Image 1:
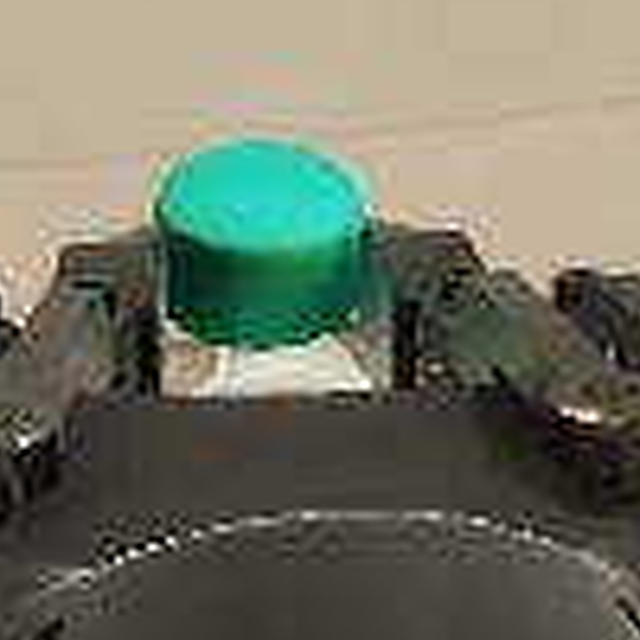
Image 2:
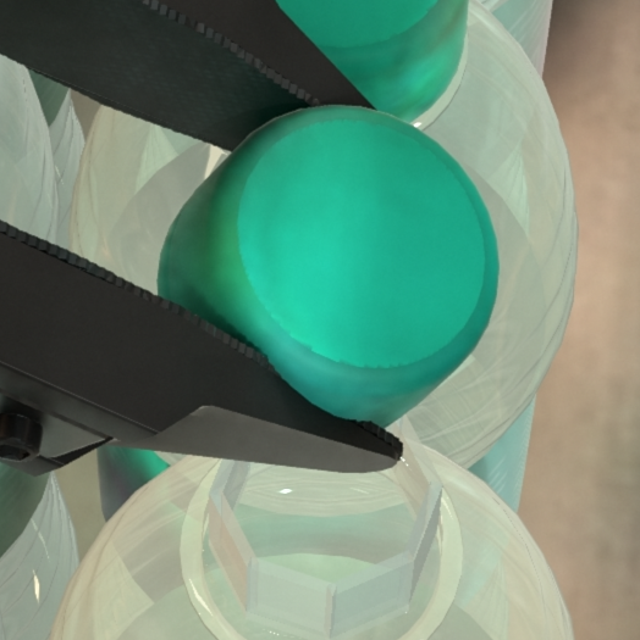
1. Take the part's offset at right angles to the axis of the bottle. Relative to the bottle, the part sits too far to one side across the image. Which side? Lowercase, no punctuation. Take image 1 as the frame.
left
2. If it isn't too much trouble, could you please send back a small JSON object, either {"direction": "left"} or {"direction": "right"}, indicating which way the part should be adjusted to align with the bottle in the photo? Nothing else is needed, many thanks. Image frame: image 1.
{"direction": "right"}
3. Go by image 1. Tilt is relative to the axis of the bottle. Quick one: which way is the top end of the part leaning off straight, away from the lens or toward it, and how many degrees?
Away from the lens, 19°
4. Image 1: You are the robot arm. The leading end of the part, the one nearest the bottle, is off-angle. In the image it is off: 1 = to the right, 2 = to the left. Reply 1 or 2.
2
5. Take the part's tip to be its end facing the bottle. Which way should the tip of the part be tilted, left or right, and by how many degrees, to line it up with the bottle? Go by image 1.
Right, 4 degrees
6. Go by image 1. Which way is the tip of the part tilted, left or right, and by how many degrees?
Left, 4 degrees
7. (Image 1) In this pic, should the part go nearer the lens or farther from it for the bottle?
Farther
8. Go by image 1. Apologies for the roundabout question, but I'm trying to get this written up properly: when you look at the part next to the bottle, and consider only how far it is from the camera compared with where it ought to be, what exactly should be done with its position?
Move it farther from the camera
